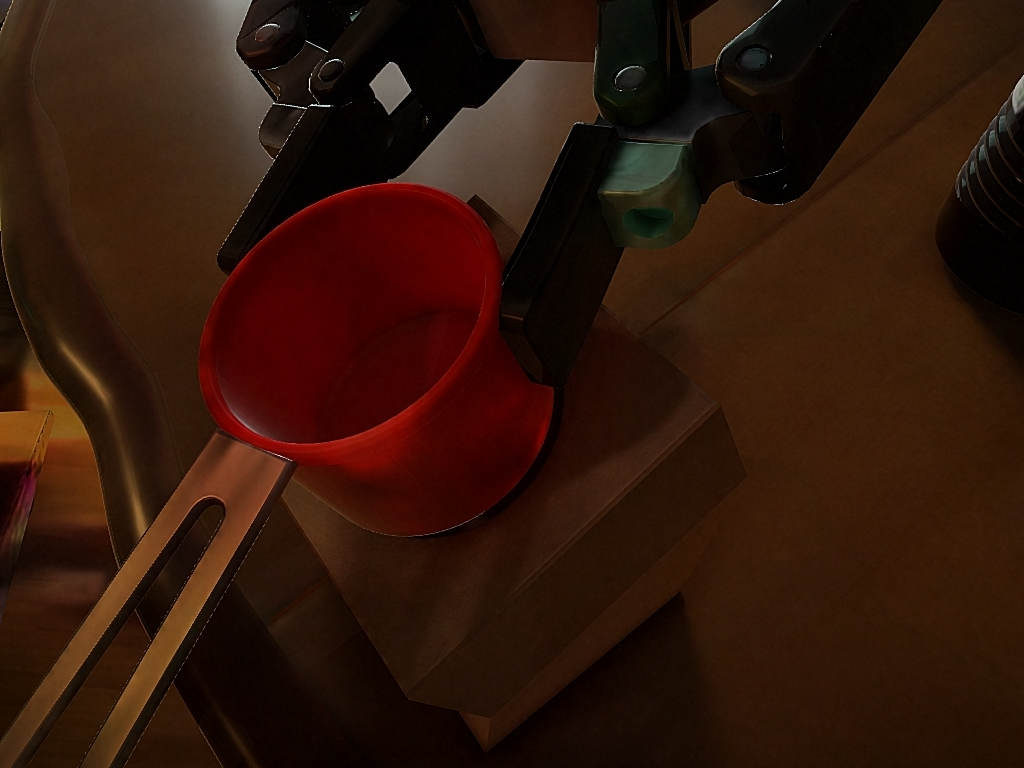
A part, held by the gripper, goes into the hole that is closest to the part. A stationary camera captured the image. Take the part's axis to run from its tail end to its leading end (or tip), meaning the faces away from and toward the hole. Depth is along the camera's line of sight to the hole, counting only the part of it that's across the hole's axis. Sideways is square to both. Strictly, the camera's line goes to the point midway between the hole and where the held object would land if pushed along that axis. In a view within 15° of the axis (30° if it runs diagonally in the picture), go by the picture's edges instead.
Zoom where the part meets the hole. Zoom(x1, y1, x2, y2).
zoom(240, 270, 700, 730)
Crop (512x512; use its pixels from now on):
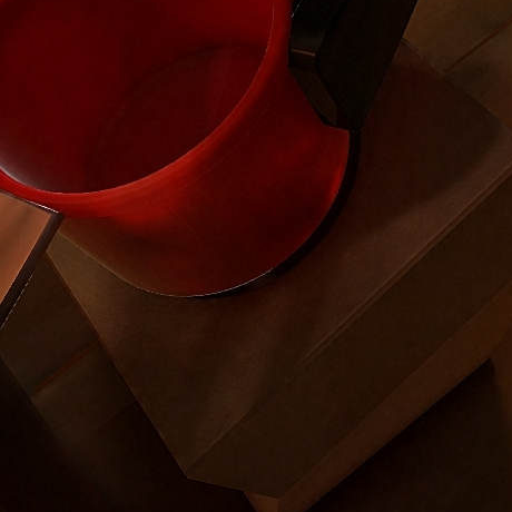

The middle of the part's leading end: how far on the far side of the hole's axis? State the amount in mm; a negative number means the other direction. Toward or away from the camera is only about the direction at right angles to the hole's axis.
-3

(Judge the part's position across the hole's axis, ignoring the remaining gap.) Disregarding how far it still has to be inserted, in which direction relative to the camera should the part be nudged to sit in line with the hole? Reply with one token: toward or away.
away

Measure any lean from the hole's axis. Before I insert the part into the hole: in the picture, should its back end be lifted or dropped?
Dropped

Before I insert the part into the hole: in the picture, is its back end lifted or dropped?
Lifted
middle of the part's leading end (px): [211, 160]
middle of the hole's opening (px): [223, 157]
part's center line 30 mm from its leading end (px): [131, 62]
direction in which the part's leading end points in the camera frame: [0.30, 0.50, 0.81]
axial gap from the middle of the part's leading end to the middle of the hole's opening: 6 mm
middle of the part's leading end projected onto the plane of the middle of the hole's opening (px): [226, 174]
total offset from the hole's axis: 3 mm
